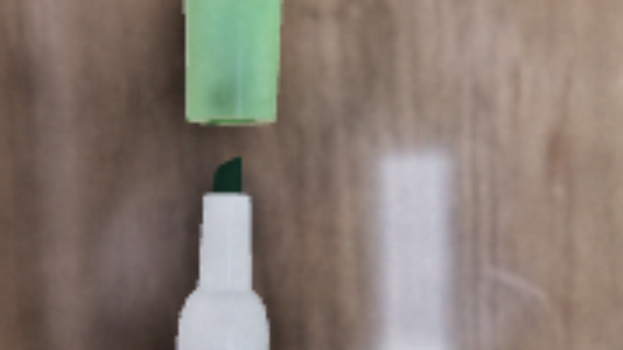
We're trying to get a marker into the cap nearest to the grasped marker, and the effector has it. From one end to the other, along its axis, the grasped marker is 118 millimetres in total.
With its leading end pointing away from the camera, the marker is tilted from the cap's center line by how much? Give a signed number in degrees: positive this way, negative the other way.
0.9
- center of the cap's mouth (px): [231, 121]
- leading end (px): [232, 156]
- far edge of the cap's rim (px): [231, 123]
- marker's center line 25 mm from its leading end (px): [228, 298]
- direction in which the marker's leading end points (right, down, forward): [0.03, -1.00, -0.08]
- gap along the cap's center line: 6.3 mm
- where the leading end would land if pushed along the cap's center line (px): [233, 120]
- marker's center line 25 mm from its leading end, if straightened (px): [230, 298]
